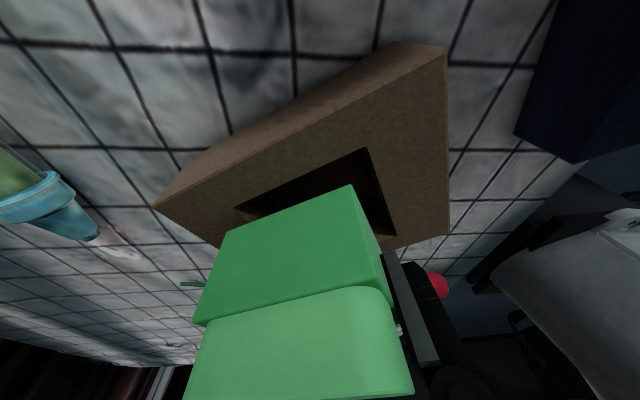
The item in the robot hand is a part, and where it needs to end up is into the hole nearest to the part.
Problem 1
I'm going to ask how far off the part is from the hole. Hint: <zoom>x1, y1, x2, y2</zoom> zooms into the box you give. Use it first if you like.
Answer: <zoom>80, 30, 450, 400</zoom>
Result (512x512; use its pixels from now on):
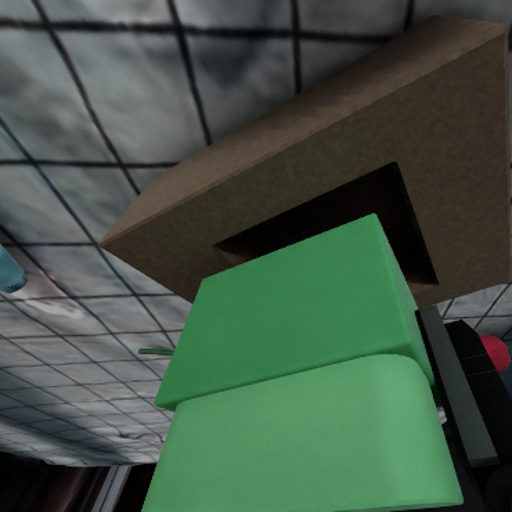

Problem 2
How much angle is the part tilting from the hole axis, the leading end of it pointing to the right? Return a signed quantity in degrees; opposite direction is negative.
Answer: 1

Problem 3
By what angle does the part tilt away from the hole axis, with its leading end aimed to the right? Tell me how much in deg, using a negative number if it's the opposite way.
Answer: 1

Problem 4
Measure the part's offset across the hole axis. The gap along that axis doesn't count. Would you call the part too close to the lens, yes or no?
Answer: No

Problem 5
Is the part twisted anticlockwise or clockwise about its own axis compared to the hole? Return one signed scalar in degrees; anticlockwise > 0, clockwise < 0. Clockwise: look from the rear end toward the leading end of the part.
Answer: -1

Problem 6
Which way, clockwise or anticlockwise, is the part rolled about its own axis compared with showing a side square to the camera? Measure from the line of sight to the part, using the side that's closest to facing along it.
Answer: Anticlockwise
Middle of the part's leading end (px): [324, 299]
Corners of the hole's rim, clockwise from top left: [210, 245], [396, 159], [439, 285], [307, 328]
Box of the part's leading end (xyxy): [201, 211, 421, 349]
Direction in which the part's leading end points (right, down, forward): [-0.05, -0.67, 0.74]
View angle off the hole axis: 49°
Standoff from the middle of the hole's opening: 9.0 mm
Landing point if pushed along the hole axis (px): [323, 280]
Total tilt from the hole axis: 1°
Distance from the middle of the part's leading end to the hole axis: 9.7 mm
